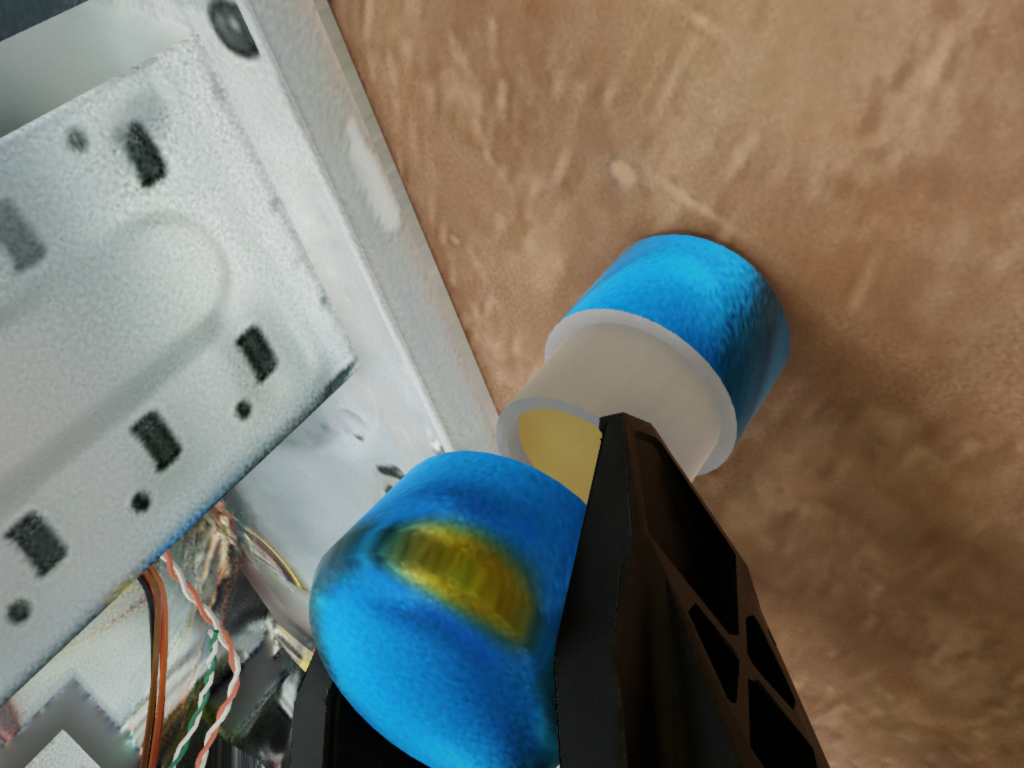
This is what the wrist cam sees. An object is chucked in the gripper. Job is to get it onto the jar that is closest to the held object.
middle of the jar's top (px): [577, 474]
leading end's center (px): [510, 566]
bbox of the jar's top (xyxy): [495, 398, 666, 544]
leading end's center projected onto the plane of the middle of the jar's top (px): [593, 455]
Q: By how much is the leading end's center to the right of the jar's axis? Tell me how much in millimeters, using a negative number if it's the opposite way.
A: 0.2
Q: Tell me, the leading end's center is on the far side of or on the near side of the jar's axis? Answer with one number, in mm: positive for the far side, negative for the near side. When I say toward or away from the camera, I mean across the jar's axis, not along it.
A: -5.9
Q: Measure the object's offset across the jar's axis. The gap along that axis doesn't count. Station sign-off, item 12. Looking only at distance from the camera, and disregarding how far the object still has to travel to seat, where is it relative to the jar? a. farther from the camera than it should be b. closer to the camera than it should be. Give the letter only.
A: b
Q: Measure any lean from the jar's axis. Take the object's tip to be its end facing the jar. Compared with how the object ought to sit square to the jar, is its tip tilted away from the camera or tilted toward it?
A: Away from the camera
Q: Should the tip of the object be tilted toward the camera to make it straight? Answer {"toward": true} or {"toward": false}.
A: {"toward": true}
